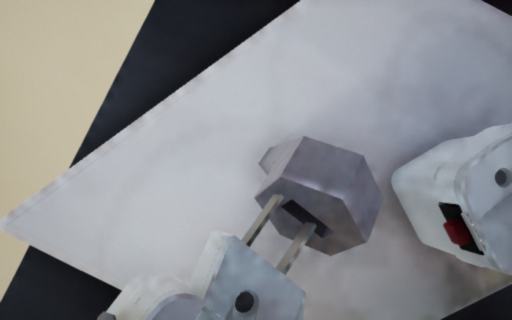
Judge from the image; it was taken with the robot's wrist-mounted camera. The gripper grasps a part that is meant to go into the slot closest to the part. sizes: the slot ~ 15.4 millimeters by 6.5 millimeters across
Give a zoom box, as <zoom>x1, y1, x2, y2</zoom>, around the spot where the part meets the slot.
<zoom>170, 100, 390, 320</zoom>
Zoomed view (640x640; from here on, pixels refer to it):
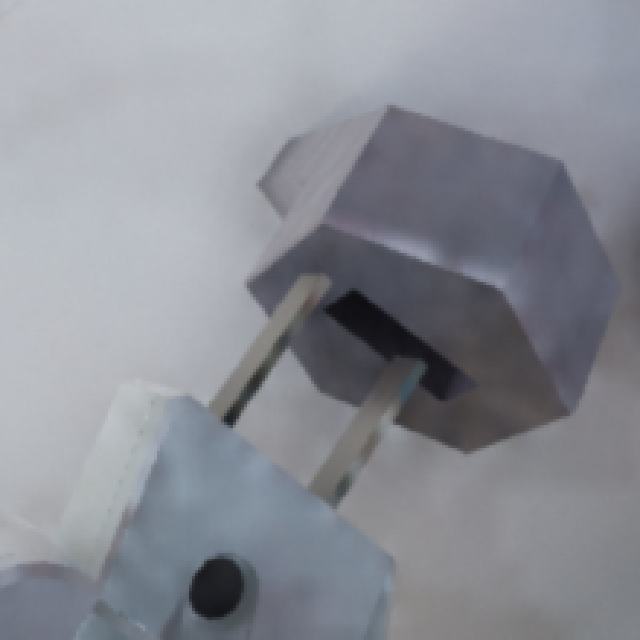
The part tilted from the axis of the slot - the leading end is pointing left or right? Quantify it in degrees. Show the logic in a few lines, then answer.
Leading end at (364, 319)
30 mm back along its center line: (175, 600)
If it were straight, that would be at (211, 605)
The difference has a component of 38.1 px left
At about 12.27 px/mm, that's 38.1 / 12.27 = 3.1 mm
Its rear end leans asin(3.1 / 30) = 6° that way, so its leading end points right
Final answer: 6° right
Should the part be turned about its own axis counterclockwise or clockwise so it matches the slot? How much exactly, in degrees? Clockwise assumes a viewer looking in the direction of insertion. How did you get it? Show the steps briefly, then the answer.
Across its leading end, its midline runs from (311, 273) to (416, 364)
Matched to the slot, that would run from (306, 274) to (421, 364)
So it's rolled about 10° clockwise
Final answer: 10° counterclockwise
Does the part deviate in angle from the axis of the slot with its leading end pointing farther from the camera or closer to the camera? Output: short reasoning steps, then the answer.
If it were straight, the part would be seen about 58° from end-on
It's seen about 75° from end-on
Its rear end leans 75 - 58 = 17° farther from the camera, so its leading end points closer to the camera
Final answer: Closer
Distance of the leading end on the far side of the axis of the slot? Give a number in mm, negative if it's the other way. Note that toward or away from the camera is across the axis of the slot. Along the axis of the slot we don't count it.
-3.8
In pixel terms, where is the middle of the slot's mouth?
(399, 347)
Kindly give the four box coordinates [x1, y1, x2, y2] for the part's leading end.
[300, 273, 430, 366]
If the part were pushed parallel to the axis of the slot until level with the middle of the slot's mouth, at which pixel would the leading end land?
(370, 307)
